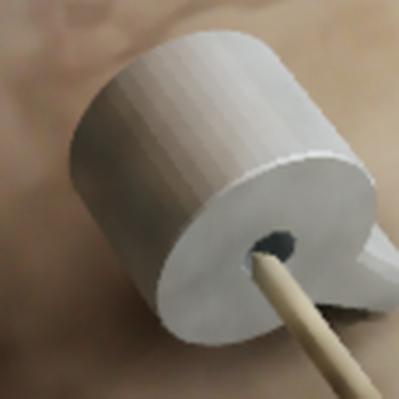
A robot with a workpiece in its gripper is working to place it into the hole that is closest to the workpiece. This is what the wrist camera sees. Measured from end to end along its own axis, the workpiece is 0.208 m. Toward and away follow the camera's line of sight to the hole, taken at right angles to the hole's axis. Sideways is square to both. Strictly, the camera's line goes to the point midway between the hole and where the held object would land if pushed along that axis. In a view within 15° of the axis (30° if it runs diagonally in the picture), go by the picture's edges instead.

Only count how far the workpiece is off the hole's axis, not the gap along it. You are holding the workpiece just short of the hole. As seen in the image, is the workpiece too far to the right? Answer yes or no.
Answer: No

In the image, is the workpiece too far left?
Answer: Yes

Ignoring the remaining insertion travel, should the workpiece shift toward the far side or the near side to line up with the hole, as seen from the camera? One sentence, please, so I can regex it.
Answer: It should shift toward the far side.

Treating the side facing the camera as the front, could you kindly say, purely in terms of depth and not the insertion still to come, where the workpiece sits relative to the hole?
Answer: In front of it
